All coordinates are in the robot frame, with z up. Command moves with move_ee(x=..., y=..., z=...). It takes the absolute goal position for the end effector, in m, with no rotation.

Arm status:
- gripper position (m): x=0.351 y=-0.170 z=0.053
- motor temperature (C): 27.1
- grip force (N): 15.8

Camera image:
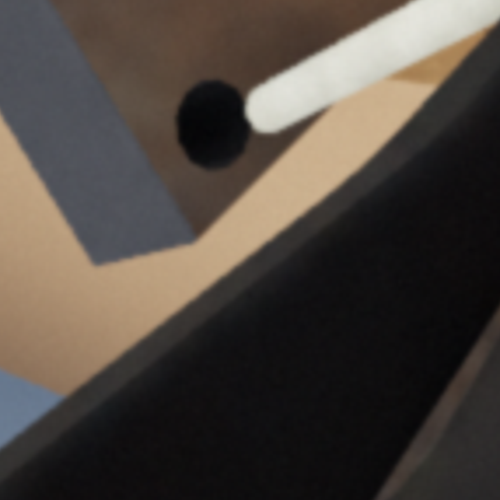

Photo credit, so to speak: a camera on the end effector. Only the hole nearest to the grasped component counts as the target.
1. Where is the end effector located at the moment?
x=0.351 y=-0.170 z=0.053
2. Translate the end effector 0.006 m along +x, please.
move_ee(x=0.357, y=-0.170, z=0.053)
